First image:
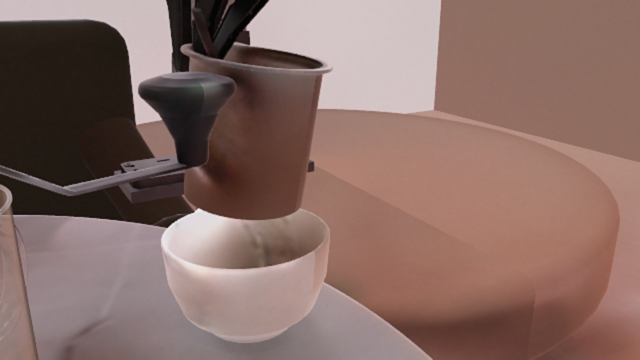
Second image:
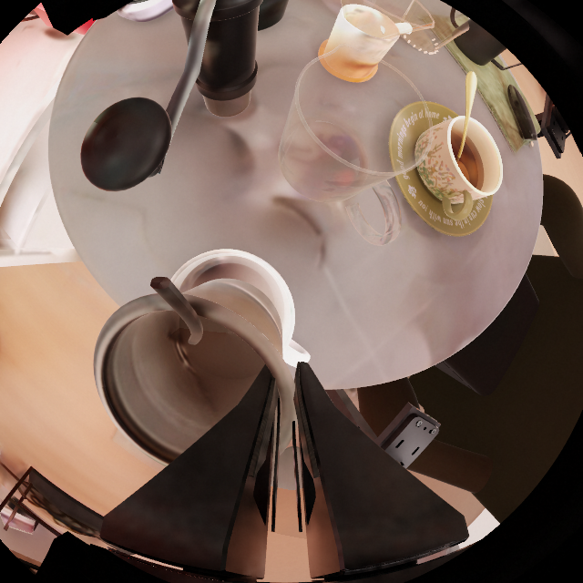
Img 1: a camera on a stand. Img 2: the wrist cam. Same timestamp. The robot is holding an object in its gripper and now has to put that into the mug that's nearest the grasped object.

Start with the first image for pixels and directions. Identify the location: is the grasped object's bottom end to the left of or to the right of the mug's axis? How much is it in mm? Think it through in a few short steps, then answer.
Leading end at (243, 196), mug at (246, 231)
Gap along the axis ≈ 21.8 mm
Pushed straight in, it lands at (245, 229)
Its miss has a component of 1.3 px to the left
Scale that way ≈ 1.64 px/mm
Offset = 1.3 / 1.64 = 0.8 mm
Answer: left, 0.8 mm
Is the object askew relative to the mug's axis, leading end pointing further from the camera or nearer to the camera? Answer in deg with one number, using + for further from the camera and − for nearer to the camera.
2
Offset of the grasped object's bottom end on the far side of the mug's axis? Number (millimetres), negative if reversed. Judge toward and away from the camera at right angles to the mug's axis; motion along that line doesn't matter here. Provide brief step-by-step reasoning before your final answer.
The first image: leading end at (243, 196), mug at (246, 231)
The second image: leading end at (228, 332), mug at (226, 319)
Let g be the gap along the axis, d the offset away from the first image's camera, and s the offset to the right in the first image
s ≈ -0.8 mm
In the first image it looks 21.7 mm out along the axis: 0.92 g + 0.4 d = 21.7
In the second image it looks 3.8 mm across the axis (right is positive): 0.79 d - 0.62 s = 3.8
Solving: g = 21.8 mm, d = 4.2 mm
Answer: 4.2
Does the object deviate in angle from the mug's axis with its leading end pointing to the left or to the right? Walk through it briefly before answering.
Leading end at (243, 196)
50 mm back along its center line: (252, 115)
If it were straight, that would be at (240, 114)
The difference has a component of 11.8 px to the right
At about 1.75 px/mm, that's 11.8 / 1.75 = 6.7 mm
Its tail end leans asin(6.7 / 50) = 8° that way, so its leading end points to the left
Answer: left
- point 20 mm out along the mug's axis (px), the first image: (245, 201)
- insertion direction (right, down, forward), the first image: [0.00, 0.95, 0.32]
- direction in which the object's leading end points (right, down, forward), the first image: [-0.14, 0.93, 0.33]
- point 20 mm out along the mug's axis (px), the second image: (224, 326)
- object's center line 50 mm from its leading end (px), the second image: (207, 365)
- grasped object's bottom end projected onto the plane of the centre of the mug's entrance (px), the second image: (230, 323)
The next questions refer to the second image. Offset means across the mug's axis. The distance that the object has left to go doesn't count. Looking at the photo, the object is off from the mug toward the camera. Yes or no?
No
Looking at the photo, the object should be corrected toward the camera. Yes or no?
Yes
